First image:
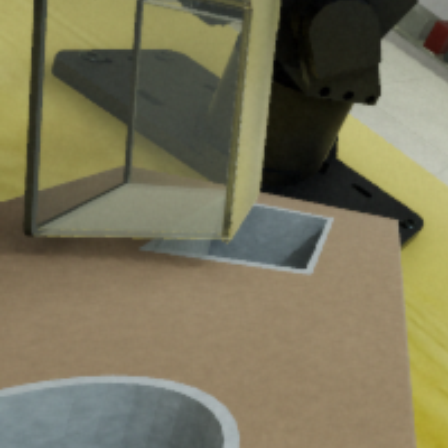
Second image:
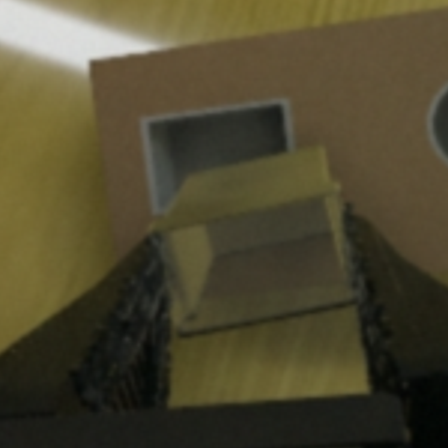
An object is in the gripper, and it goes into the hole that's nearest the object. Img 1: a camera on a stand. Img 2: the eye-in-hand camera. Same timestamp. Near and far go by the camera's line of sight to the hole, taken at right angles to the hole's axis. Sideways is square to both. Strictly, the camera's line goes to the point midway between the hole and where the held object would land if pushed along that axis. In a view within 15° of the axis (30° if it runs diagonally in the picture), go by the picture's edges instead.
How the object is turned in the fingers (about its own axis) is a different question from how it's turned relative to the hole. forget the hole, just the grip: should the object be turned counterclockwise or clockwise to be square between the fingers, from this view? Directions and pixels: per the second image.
clockwise
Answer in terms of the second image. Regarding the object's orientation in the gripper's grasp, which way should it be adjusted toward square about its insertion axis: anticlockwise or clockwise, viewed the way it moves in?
Clockwise
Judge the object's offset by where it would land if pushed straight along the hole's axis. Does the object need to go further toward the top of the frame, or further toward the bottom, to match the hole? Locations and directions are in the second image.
Further toward the top
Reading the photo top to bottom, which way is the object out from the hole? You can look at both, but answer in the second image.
Toward the bottom
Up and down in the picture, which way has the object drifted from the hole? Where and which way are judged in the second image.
Down
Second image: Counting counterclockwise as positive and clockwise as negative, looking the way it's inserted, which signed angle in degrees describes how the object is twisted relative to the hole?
6°
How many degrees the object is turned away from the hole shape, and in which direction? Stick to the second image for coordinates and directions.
6° counterclockwise
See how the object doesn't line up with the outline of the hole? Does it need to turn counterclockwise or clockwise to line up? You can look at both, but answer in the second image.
clockwise
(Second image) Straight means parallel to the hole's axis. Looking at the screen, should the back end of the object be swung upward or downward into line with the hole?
upward
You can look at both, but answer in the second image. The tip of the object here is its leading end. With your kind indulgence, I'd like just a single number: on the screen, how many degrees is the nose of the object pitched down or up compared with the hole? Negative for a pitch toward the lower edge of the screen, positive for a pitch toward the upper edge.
+8°
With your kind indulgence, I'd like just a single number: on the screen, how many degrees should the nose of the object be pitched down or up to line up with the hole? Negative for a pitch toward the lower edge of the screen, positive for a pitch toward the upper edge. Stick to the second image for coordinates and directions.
-8°
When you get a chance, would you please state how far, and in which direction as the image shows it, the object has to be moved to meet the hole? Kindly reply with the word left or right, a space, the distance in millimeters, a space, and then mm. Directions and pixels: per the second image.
left 15 mm
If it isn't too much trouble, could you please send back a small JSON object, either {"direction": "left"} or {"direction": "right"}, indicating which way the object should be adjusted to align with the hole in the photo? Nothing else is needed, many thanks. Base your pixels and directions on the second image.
{"direction": "left"}
